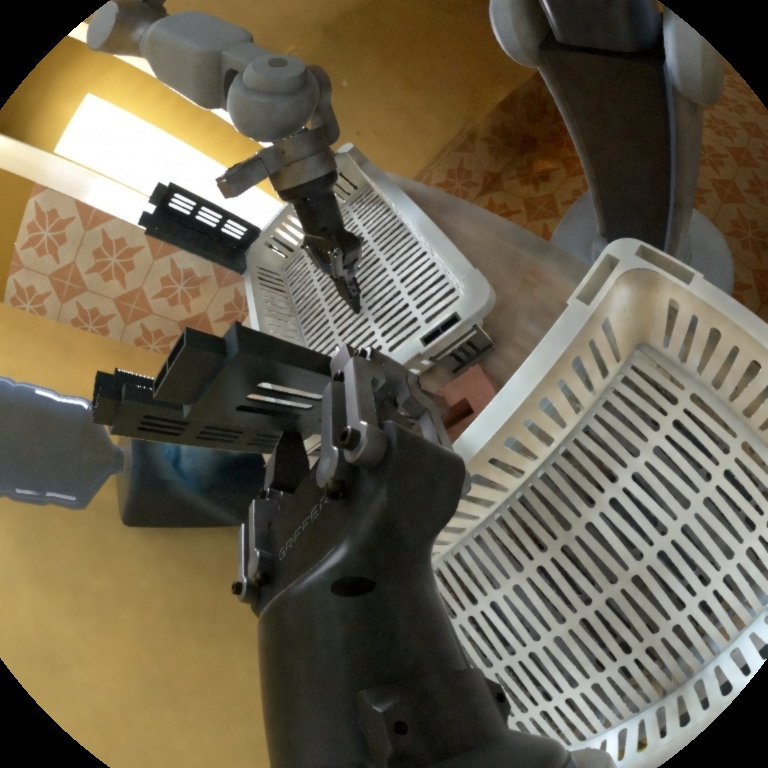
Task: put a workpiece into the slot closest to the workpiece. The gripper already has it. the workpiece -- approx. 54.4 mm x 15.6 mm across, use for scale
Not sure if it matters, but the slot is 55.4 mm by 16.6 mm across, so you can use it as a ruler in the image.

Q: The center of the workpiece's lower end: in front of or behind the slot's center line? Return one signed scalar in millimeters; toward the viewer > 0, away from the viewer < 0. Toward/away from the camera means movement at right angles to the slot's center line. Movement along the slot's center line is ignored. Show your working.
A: Leading end at (431, 420), slot at (445, 420)
Gap along the axis ≈ 4.1 mm
Pushed straight in, it lands at (433, 421)
Its miss has a component of 11.2 px away from the viewer
Scale that way ≈ 0.96 px/mm
Offset = 11.2 / 0.96 = 11.7 mm
=> -11.7

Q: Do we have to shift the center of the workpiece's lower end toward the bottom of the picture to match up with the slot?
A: No

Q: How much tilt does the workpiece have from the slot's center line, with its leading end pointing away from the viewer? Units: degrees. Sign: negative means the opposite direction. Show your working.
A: If it were straight, the workpiece would be seen about 28° from end-on
It's seen about 26° from end-on
Its tail end leans 28 - 26 = 2° toward the viewer, so its leading end points away from the viewer
=> 2

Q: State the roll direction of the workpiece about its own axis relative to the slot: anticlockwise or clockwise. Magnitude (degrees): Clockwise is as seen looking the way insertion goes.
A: Clockwise, 2 degrees

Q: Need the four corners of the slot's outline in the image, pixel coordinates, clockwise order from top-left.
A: (418, 428), (465, 396), (474, 412), (425, 443)

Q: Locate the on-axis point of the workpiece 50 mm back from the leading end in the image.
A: (403, 415)

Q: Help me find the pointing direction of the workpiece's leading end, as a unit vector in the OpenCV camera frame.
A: [0.56, 0.18, 0.81]

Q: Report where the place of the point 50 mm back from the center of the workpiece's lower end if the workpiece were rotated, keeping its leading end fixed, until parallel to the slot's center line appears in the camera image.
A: (402, 413)
